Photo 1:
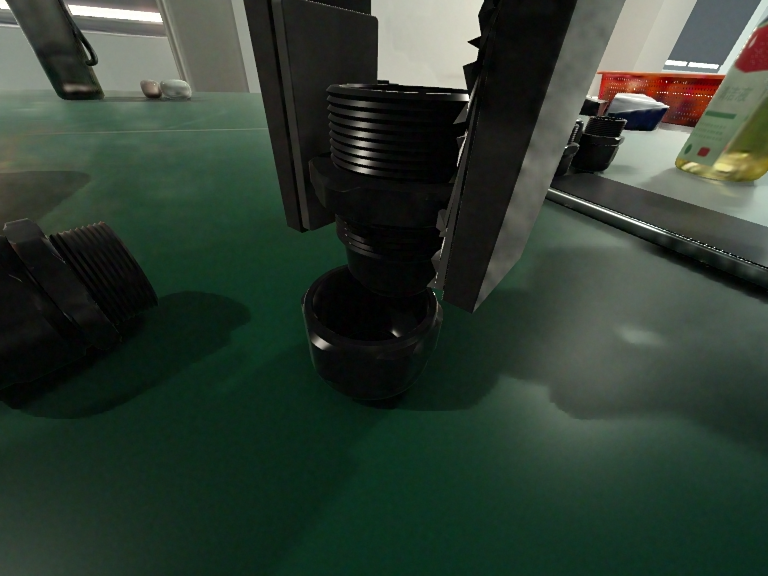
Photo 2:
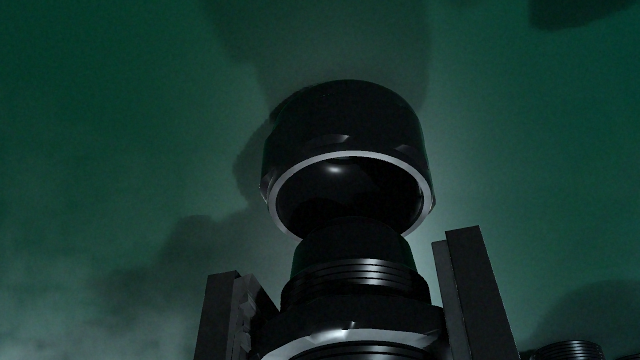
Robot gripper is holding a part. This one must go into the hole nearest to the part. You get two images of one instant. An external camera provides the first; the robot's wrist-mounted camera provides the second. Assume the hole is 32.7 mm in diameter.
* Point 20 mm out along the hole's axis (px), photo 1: (372, 233)
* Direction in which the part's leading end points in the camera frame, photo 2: [-0.01, -0.75, 0.66]
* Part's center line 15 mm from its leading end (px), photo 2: (354, 298)
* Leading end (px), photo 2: (351, 241)
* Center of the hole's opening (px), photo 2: (349, 207)
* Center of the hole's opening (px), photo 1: (371, 296)
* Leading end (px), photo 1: (395, 276)
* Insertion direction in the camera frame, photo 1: [-0.04, 0.79, 0.61]
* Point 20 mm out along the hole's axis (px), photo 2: (353, 283)
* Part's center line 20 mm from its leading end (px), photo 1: (399, 211)
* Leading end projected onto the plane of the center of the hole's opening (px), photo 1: (394, 286)

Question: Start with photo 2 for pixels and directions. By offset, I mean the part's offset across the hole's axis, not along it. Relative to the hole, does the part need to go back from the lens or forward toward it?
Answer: Forward toward the lens, 8.5 mm.

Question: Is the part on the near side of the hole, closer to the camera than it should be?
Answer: No

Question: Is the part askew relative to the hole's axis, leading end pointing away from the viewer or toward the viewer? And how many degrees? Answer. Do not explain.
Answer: 0°
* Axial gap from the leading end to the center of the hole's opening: 3.7 mm
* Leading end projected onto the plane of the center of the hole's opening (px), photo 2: (350, 228)

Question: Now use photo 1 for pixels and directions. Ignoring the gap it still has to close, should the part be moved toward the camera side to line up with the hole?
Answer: Yes

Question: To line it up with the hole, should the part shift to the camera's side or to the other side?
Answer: the camera's side
